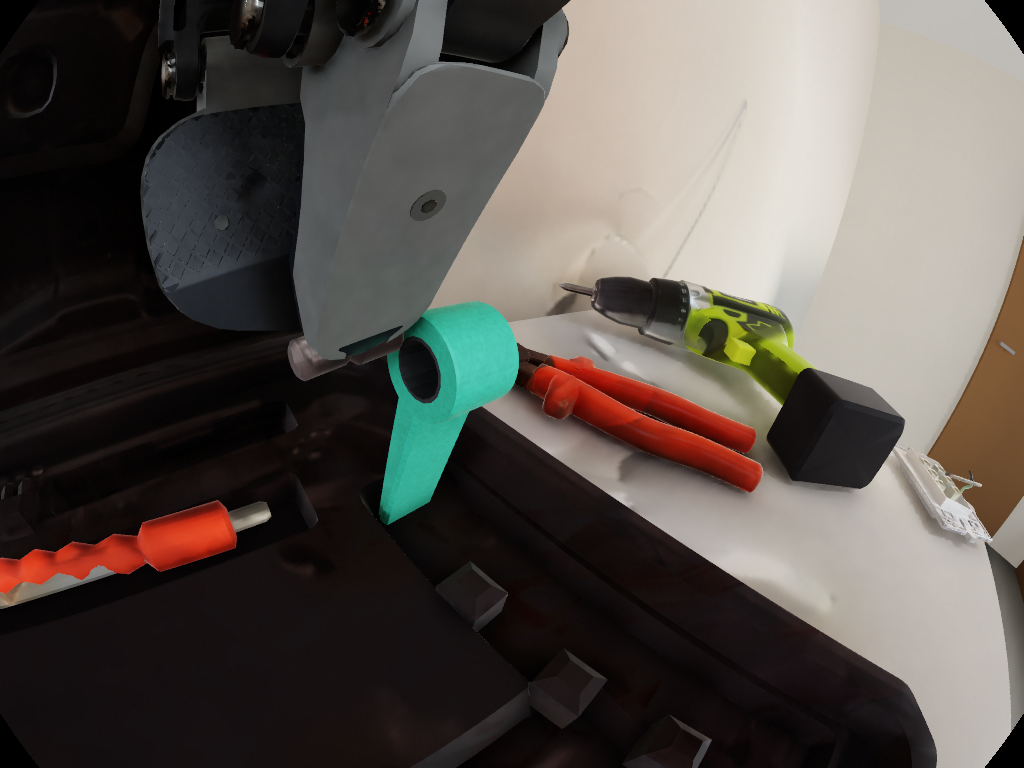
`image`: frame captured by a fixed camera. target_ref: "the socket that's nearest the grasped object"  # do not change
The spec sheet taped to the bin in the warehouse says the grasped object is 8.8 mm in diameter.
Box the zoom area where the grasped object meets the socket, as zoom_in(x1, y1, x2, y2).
zoom_in(220, 240, 490, 510)
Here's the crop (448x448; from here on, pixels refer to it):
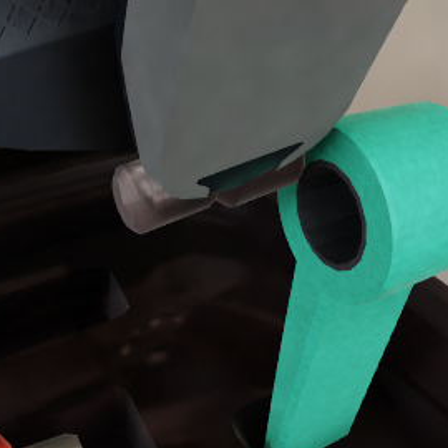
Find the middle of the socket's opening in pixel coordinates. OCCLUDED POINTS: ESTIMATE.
(329, 216)
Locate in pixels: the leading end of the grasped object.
(287, 144)
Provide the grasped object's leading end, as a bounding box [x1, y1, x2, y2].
[265, 106, 310, 181]
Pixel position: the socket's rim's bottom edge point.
(342, 265)
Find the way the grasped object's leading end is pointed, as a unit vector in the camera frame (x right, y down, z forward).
[0.66, -0.35, 0.67]
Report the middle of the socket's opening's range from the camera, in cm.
7.7 cm
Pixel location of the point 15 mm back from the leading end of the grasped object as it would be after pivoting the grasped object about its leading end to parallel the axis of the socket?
(167, 172)
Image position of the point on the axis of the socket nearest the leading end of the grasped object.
(323, 218)
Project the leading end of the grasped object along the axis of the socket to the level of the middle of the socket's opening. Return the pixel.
(293, 142)
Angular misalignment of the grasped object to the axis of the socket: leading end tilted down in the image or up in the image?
Up
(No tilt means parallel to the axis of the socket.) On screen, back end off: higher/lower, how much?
Lower, 5°
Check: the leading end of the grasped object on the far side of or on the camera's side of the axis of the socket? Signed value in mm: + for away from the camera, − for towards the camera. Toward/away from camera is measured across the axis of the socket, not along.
3.3
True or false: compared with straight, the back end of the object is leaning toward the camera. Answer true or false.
false
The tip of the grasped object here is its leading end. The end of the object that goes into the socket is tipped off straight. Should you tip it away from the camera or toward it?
away
